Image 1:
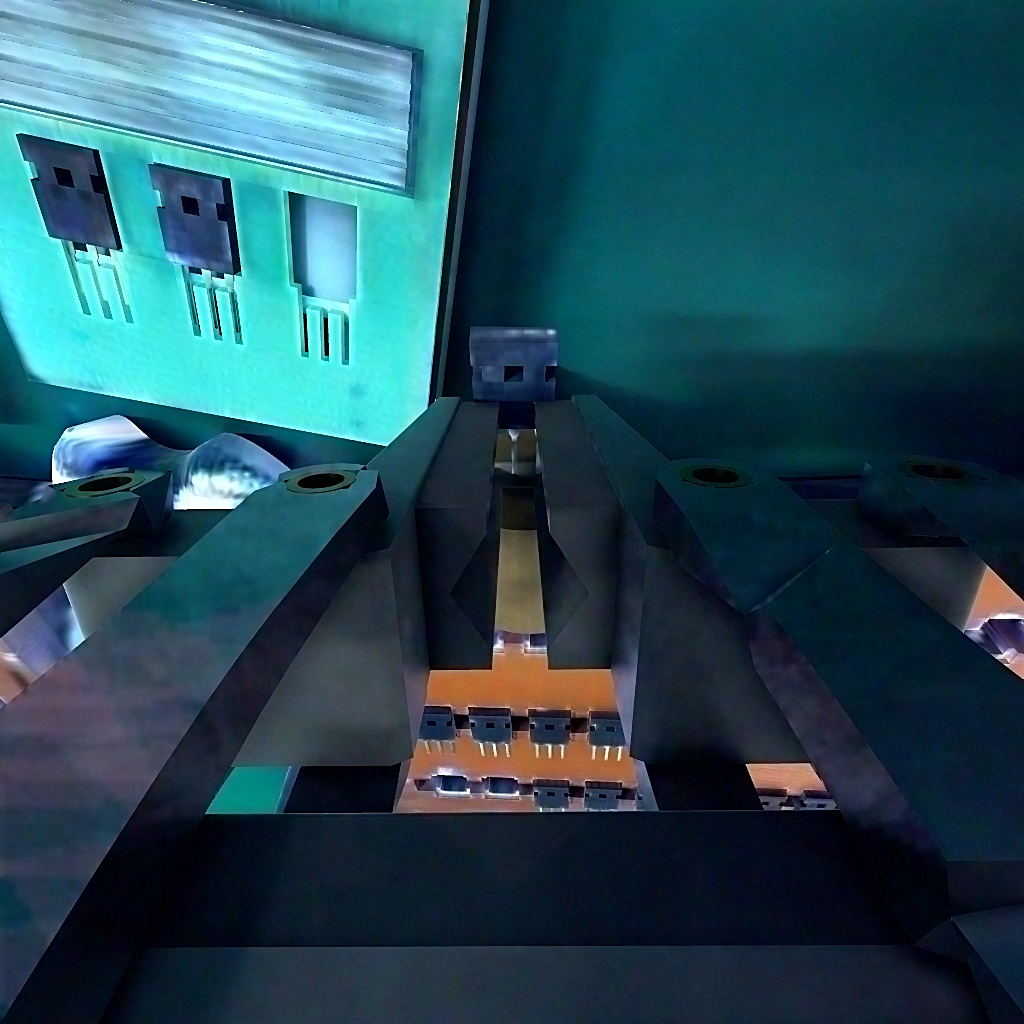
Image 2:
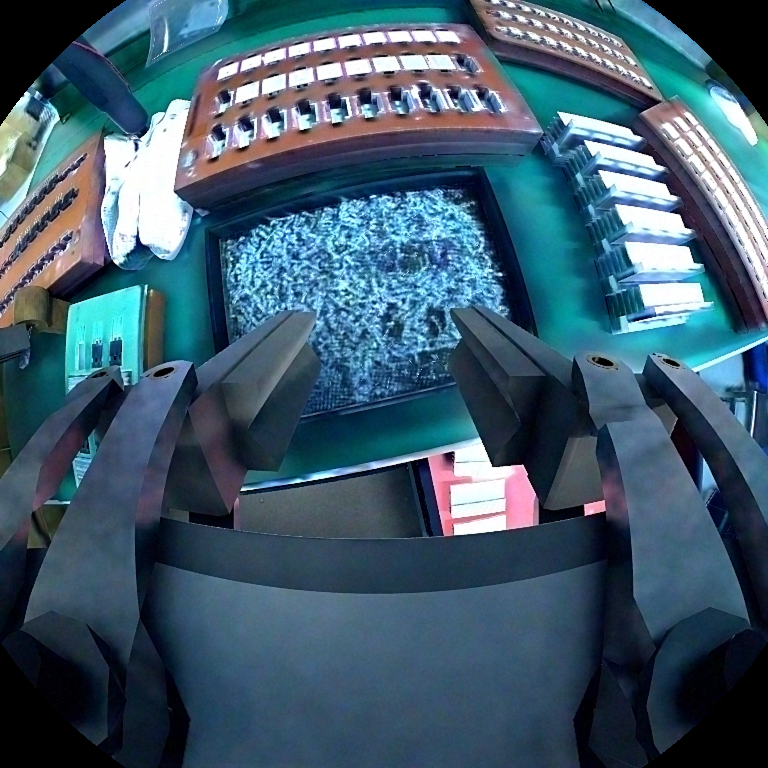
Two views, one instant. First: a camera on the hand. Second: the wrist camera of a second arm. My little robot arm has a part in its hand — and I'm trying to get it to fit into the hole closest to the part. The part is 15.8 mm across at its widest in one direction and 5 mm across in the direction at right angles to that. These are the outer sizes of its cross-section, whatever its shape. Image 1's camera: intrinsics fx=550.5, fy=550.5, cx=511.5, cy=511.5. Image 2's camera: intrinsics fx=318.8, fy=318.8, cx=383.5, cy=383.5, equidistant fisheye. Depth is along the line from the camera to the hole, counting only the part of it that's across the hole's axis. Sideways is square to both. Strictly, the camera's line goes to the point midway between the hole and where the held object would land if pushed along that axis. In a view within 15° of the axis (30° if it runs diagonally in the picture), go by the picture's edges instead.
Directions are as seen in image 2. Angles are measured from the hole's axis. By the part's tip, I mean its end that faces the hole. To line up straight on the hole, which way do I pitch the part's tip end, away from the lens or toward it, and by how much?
Toward the lens, 3.6°

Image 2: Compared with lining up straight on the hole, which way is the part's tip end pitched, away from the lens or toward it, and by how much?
Away from the lens, 3.6°

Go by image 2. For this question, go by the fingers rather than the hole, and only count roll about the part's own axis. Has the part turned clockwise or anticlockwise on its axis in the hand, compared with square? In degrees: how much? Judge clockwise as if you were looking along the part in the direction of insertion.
1.2° clockwise

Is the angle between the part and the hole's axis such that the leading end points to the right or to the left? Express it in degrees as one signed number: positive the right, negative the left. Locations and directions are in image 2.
11.8

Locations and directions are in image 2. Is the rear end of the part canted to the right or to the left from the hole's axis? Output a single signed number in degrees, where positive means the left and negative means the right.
11.8

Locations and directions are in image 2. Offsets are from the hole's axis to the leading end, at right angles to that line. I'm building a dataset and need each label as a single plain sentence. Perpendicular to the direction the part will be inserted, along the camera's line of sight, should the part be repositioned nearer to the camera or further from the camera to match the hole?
It should be repositioned further from the camera.

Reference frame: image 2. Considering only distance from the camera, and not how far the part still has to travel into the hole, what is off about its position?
It is too close to the camera

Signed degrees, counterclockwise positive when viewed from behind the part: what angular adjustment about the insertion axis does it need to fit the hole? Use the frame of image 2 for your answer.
-2.5

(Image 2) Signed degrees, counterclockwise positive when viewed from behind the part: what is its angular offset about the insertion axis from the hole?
+2.5

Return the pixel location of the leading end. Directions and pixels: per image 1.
(514, 472)

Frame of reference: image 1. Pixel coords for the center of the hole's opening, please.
(527, 474)

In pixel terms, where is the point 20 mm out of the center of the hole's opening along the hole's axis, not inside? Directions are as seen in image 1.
(525, 398)

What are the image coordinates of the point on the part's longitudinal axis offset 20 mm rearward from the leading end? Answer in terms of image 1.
(514, 406)

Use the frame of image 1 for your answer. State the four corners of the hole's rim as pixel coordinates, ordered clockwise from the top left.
(487, 463), (569, 464), (569, 486), (483, 485)

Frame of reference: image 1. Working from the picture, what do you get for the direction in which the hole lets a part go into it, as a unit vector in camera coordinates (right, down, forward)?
[0.04, 0.77, 0.63]

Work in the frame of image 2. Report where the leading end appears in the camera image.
(29, 328)

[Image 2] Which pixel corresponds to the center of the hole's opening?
(30, 327)

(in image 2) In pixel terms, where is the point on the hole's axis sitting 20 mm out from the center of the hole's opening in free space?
(30, 347)

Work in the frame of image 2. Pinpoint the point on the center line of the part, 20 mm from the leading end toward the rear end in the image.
(25, 348)

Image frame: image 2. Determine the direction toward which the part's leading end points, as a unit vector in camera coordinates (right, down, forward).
[-0.21, -0.96, 0.20]

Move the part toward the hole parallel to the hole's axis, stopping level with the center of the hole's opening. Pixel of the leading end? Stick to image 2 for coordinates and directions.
(29, 326)

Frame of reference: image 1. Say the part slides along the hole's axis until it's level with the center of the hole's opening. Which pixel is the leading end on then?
(514, 482)

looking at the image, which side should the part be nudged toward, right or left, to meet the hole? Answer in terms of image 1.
right

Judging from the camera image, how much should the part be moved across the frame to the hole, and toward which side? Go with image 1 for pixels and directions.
3 mm toward the right
